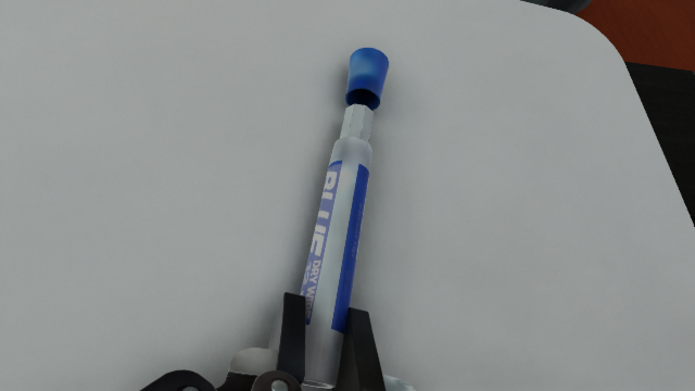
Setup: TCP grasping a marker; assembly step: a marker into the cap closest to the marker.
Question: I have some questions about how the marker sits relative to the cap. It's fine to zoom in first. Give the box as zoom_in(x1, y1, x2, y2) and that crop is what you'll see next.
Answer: zoom_in(300, 60, 460, 220)
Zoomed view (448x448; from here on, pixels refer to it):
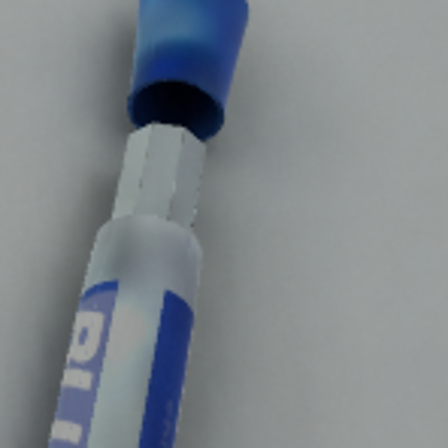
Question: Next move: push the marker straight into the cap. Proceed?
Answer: Yes. It's lined up and straight, so push it straight in.
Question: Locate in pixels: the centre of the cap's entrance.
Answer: [175, 112]
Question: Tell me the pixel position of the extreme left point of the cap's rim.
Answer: [131, 105]
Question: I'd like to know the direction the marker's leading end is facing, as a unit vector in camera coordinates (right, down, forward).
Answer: [0.16, -0.86, 0.49]
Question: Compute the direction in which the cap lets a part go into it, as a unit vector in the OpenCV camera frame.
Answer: [0.15, -0.86, 0.49]
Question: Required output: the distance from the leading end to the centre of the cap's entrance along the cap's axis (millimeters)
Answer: 7.9
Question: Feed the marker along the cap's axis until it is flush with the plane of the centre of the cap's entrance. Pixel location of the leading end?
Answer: [173, 113]
